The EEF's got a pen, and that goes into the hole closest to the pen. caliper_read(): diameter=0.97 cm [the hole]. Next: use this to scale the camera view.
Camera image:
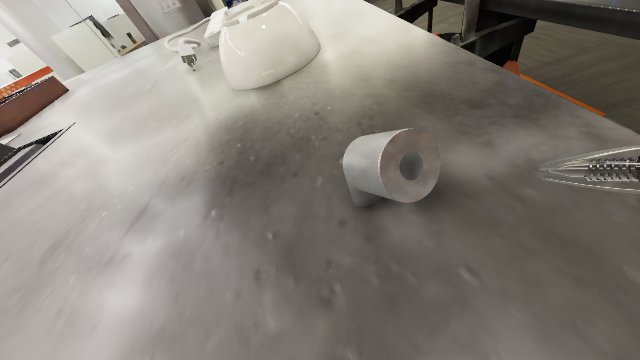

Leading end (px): (544, 170)
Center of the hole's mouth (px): (411, 166)
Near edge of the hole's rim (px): (399, 165)
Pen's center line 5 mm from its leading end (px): (580, 170)
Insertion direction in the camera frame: [-0.31, -0.10, 0.95]
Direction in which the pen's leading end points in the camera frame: [-0.36, -0.01, 0.93]
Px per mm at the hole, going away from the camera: 2.4
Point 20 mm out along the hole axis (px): (465, 169)
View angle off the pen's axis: 66°
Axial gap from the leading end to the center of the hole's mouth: 35.1 mm
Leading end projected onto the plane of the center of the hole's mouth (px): (417, 164)
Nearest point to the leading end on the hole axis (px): (535, 174)
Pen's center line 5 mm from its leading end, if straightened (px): (579, 172)
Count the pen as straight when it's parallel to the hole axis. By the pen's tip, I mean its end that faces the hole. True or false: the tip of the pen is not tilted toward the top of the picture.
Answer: True
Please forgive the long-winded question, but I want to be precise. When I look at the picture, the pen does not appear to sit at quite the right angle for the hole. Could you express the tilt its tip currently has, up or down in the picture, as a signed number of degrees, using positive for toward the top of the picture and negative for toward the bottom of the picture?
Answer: -5°
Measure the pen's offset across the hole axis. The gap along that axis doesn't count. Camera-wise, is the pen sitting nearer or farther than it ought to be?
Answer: farther
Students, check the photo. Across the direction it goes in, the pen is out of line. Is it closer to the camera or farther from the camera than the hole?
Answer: Farther
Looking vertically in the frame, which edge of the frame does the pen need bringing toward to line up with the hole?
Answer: The bottom edge
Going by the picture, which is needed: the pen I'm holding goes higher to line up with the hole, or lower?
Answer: lower
